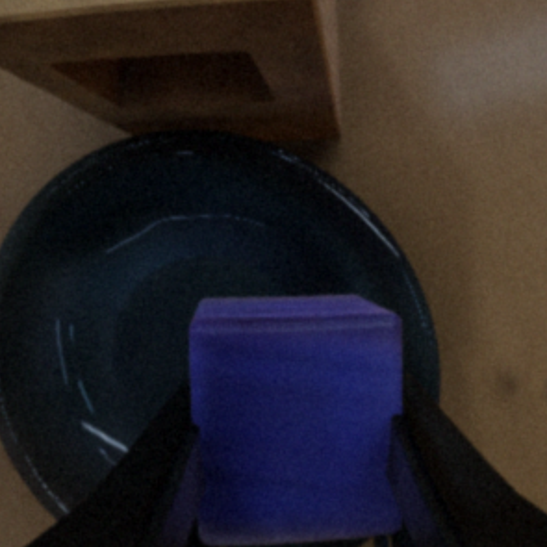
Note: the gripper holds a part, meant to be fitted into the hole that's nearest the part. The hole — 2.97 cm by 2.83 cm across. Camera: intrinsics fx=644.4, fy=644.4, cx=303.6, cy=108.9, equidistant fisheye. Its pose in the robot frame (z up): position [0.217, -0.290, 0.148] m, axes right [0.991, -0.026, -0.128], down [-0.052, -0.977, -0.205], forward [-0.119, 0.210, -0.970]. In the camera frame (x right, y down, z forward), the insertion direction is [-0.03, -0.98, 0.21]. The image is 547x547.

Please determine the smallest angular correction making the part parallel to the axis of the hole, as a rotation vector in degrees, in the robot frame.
[-1, 0, 0]
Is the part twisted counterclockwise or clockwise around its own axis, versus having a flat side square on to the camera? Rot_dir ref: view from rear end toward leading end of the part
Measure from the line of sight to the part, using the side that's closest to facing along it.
Clockwise
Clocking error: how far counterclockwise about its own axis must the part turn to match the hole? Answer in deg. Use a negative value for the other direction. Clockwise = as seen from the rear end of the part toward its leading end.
12
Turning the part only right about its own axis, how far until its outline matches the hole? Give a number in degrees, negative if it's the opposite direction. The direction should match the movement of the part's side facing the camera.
-12
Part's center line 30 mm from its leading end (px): [292, 495]
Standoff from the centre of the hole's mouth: 33 mm
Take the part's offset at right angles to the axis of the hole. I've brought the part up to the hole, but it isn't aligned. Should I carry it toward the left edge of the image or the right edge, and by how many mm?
The left edge, 17 mm
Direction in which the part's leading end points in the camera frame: [-0.02, -0.98, 0.19]
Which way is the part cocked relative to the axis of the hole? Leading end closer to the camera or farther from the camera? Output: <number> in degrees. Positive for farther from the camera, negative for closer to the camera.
-1
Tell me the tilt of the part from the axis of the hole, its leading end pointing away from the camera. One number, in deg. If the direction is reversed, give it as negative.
-1
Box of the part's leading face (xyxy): [187, 293, 404, 320]
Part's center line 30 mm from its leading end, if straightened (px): [293, 497]
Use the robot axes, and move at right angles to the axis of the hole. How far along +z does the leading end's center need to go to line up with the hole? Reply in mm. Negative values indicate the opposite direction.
3
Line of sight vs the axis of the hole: 76 deg
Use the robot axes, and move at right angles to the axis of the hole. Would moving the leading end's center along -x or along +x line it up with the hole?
-x
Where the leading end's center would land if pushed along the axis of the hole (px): [282, 82]
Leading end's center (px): [287, 305]
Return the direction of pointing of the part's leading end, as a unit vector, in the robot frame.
[0.01, 1.00, 0.02]
